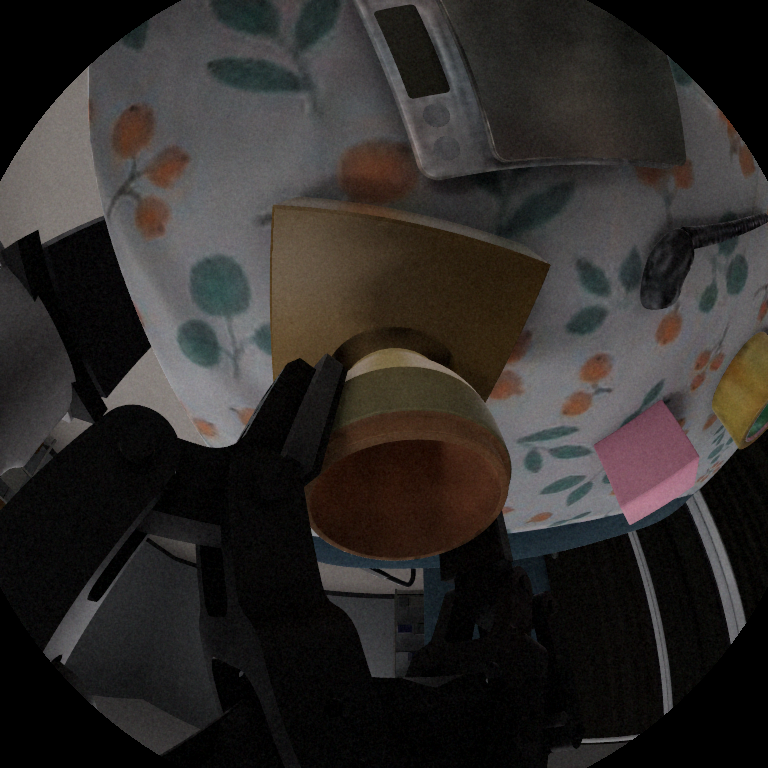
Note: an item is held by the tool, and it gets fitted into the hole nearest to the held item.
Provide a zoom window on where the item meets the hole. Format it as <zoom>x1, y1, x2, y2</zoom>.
<zoom>220, 270, 560, 610</zoom>
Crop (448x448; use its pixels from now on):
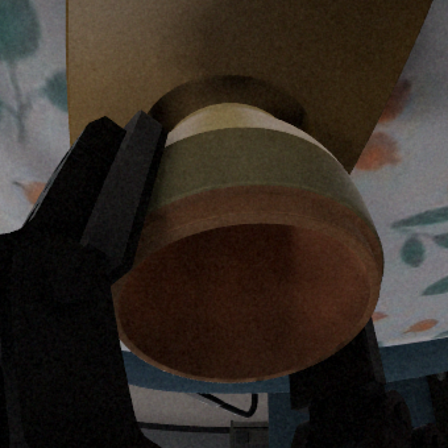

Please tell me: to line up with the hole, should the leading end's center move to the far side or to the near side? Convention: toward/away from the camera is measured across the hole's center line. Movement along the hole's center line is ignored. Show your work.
Leading end at (228, 165), hole at (227, 153)
Gap along the axis ≈ 7.0 mm
Pushed straight in, it lands at (228, 150)
Its miss has a component of 3.3 px to the near side
Scale that way ≈ 2.46 px/mm
Offset = 3.3 / 2.46 = 1.3 mm
Answer: Far side

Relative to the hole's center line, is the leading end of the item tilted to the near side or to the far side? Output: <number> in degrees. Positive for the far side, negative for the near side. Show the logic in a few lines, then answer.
If it were straight, the item would be seen about 42° from end-on
It's seen about 31° from end-on
Its back end leans 42 - 31 = 11° to the near side, so its leading end points to the far side
Answer: 11

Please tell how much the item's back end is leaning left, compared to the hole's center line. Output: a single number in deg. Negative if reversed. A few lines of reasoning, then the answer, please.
Leading end at (228, 165)
50 mm back along its center line: (244, 297)
If it were straight, that would be at (226, 323)
The difference has a component of 16.2 px right
At about 4.92 px/mm, that's 16.2 / 4.92 = 3.3 mm
Its back end leans asin(3.3 / 50) = 4° that way, so its leading end points left
Answer: -4

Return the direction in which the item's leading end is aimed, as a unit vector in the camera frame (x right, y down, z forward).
[-0.03, -0.48, 0.88]

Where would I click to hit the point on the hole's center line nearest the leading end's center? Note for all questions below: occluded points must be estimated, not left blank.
(227, 168)
